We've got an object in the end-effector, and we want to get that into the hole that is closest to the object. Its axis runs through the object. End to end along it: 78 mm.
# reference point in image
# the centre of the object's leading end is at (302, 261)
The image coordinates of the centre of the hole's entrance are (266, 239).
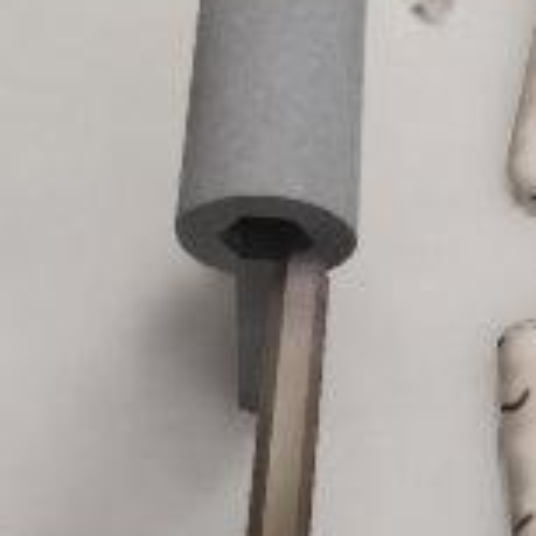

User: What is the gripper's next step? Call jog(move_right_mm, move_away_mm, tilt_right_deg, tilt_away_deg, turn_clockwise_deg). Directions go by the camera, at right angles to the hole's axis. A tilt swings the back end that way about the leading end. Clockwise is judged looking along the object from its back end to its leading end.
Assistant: jog(-4.4, -2.3, 2, 1, 0)
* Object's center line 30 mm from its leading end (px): (280, 507)
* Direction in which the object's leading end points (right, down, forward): [0.07, -0.87, 0.49]
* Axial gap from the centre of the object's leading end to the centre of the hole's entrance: 1.4 mm
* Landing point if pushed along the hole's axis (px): (303, 251)
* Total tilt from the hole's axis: 2°
